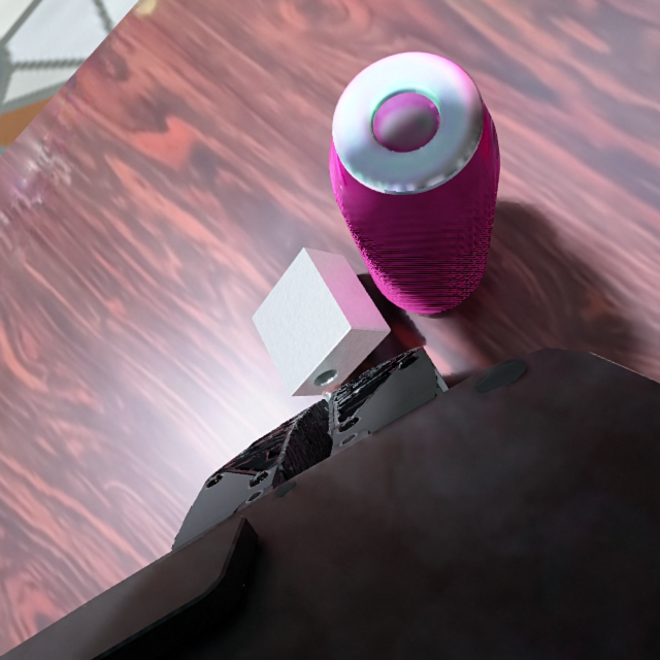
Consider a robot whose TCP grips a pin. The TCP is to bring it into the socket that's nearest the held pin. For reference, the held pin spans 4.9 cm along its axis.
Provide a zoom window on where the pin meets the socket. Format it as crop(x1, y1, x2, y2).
crop(260, 330, 370, 440)
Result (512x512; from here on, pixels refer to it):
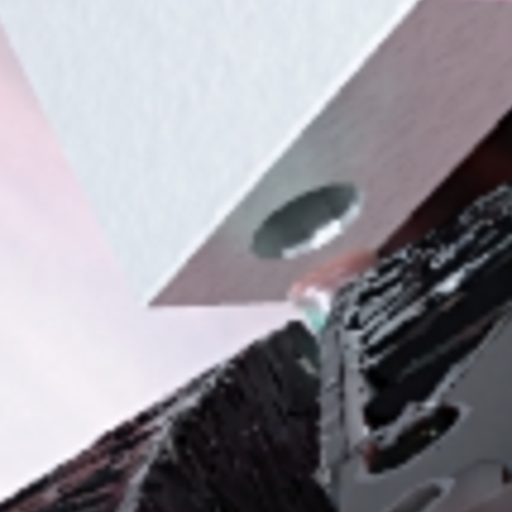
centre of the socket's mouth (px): (308, 222)
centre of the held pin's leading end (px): (329, 272)
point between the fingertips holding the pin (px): (383, 359)
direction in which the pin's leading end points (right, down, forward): [-0.48, -0.82, 0.30]
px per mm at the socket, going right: 14.3
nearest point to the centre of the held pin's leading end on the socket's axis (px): (325, 255)
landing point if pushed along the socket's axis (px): (312, 240)
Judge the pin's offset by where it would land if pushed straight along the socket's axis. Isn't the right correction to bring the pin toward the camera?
Yes
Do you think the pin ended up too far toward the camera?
No
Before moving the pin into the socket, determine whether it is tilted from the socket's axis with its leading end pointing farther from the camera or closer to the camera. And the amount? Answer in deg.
12 degrees closer
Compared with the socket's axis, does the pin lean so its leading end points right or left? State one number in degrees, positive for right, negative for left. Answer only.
-1
